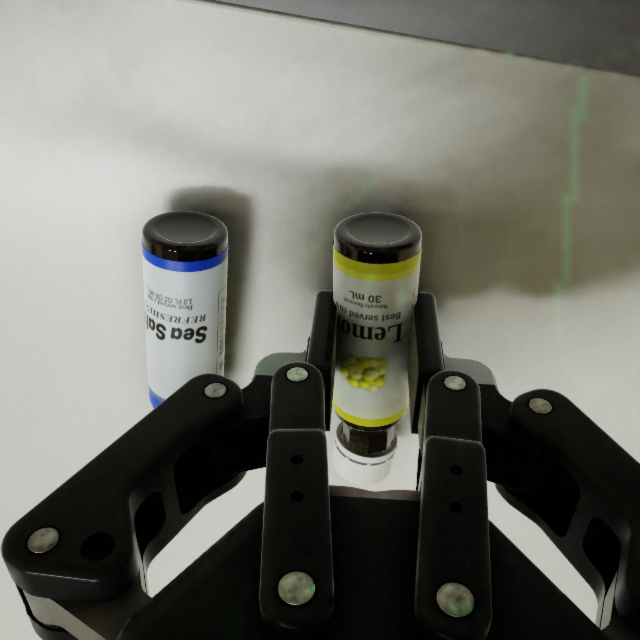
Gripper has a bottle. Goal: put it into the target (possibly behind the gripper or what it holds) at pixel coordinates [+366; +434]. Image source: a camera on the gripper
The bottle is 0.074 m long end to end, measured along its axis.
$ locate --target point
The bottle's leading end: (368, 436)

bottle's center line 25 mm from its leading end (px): (371, 375)
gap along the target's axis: 2 mm
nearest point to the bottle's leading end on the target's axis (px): (368, 429)
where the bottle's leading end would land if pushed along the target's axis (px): (367, 441)
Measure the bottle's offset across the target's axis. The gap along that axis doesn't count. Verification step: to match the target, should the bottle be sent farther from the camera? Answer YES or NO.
YES
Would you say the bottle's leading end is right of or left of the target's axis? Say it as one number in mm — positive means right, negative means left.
0
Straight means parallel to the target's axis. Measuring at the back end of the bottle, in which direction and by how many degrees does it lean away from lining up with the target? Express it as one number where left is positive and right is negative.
+6.5°
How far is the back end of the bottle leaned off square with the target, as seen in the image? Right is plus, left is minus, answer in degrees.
-6.5°
